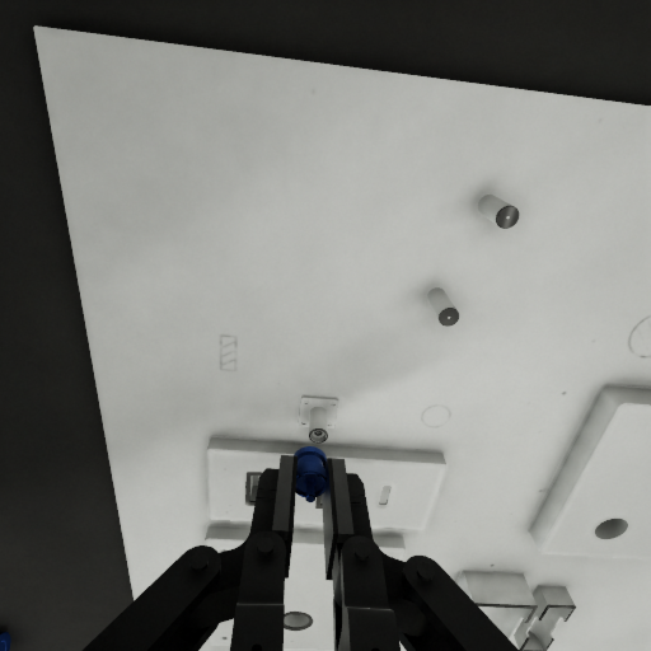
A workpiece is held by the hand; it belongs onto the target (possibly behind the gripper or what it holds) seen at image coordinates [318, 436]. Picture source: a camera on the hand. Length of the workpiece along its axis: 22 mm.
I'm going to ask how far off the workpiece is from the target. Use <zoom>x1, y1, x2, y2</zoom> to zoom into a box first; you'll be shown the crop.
<zoom>230, 400, 370, 540</zoom>
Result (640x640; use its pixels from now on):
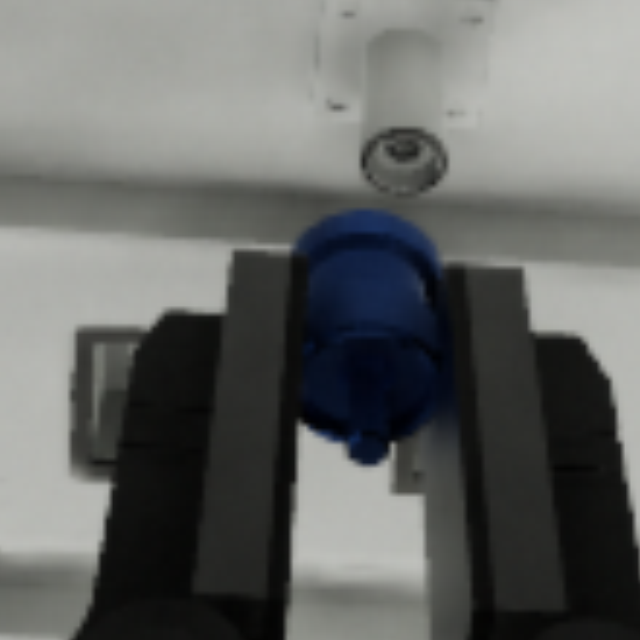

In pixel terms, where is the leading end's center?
[363, 271]

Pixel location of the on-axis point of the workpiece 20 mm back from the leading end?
[364, 430]

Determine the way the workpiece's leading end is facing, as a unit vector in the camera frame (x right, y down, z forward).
[-0.04, -0.36, 0.93]

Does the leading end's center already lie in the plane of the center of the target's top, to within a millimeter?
No

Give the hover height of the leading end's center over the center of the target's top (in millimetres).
10.4 mm

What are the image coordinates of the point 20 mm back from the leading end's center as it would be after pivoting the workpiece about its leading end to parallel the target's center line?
[360, 452]

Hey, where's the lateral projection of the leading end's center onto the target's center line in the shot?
[405, 245]

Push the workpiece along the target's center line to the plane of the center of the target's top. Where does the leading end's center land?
[364, 190]

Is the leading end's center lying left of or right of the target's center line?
Left

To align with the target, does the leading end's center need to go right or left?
Right

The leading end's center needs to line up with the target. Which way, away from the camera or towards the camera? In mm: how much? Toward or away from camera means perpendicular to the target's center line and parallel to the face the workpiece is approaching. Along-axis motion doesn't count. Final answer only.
Towards, 3.2 mm

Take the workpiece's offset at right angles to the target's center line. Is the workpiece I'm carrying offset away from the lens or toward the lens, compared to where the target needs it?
It's offset away from the lens.

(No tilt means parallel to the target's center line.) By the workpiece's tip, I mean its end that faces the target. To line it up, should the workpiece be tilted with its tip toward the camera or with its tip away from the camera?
Tilt it 7° with its tip toward the camera.

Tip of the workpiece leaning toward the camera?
No

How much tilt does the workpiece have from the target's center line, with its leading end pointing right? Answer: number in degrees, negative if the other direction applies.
-1
